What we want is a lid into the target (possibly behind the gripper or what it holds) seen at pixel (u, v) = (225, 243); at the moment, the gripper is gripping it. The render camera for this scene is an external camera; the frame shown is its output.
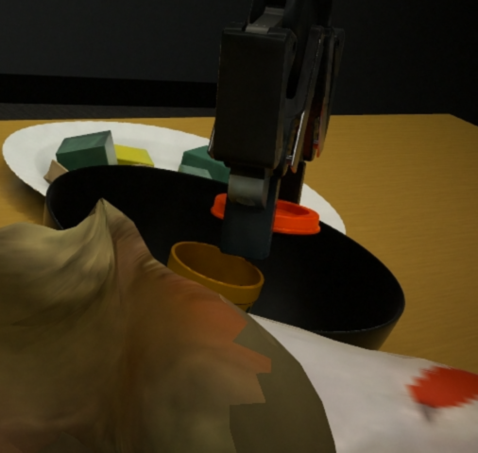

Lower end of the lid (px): x=265, y=221
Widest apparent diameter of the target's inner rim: 366 px
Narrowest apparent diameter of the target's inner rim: 125 px
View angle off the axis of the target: 70 deg
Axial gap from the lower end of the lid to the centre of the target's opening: 1.2 cm
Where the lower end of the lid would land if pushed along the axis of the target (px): x=257, y=244

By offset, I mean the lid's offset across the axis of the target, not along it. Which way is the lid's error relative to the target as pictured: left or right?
Right

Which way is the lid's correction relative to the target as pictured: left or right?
Left

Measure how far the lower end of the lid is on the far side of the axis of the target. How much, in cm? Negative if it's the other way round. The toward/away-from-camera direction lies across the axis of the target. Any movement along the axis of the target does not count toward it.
+1.1

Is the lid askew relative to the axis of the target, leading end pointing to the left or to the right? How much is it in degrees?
Right, 6 deg

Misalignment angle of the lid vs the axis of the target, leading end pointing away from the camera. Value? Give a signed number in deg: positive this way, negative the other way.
-9
